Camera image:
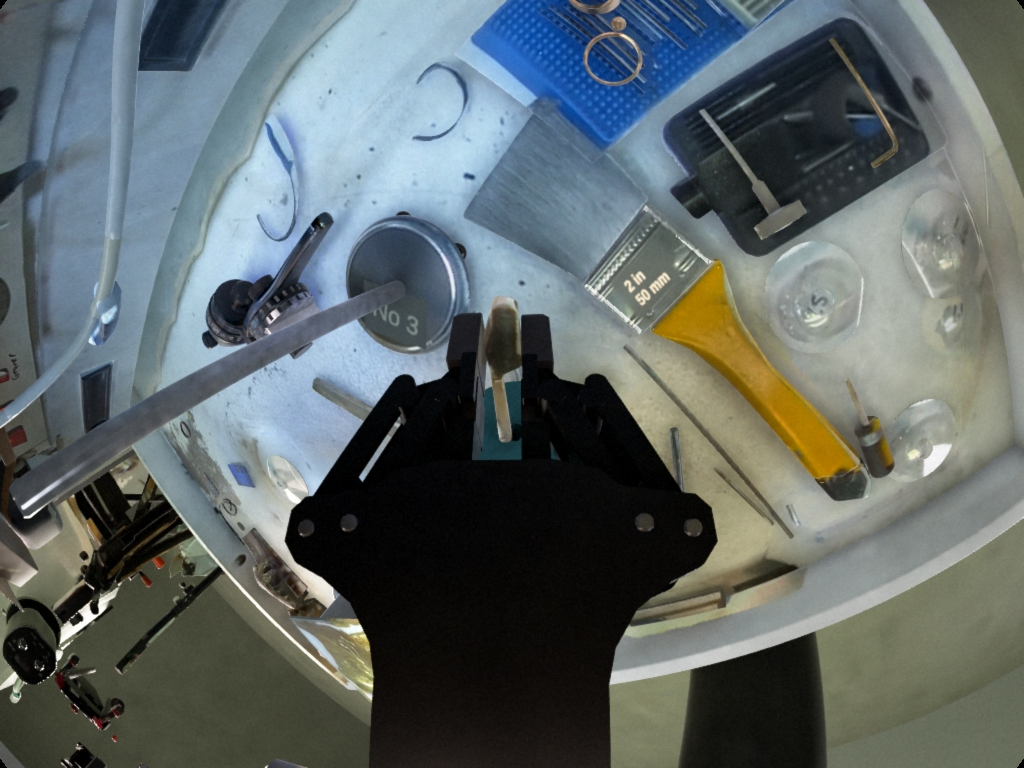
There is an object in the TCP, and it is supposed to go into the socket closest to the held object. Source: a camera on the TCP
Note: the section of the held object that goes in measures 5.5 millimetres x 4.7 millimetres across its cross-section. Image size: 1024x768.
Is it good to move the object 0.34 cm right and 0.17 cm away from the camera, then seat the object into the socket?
No. Tilt the object's back end 5° left and 3° towards the camera, pivoting on its leading end. Twist it 19° clockwise, as seen from its back end. Then make that move, and guide it straight in.
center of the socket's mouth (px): (513, 432)
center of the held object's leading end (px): (505, 437)
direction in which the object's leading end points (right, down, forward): [0.07, 0.66, 0.75]
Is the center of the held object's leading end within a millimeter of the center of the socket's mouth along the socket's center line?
yes
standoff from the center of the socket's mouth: 0.04 cm
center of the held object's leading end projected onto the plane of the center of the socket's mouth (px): (505, 437)
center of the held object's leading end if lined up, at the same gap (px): (513, 431)
